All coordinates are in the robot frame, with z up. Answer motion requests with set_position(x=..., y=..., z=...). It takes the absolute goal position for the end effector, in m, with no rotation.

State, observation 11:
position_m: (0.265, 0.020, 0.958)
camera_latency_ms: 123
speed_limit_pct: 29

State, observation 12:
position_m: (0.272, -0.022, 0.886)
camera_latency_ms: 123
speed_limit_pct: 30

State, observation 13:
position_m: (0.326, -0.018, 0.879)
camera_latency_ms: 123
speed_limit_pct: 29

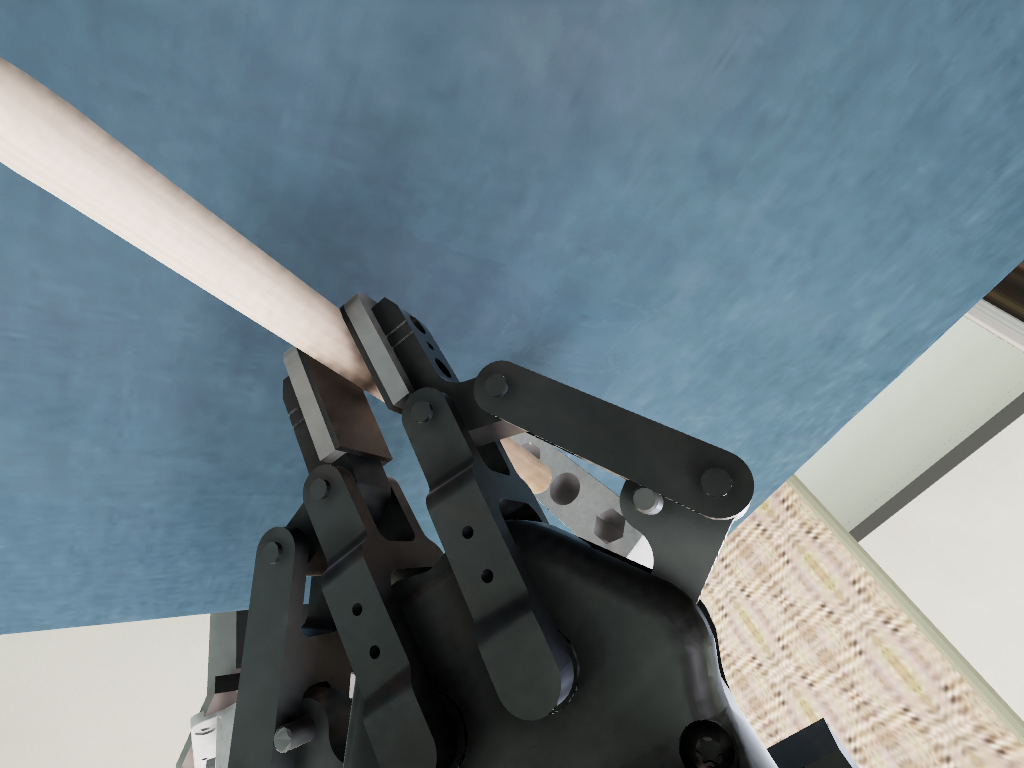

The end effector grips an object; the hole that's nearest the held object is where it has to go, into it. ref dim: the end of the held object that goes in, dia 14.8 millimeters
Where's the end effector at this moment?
(0.326, -0.018, 0.879)

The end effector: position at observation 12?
(0.272, -0.022, 0.886)

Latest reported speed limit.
29%
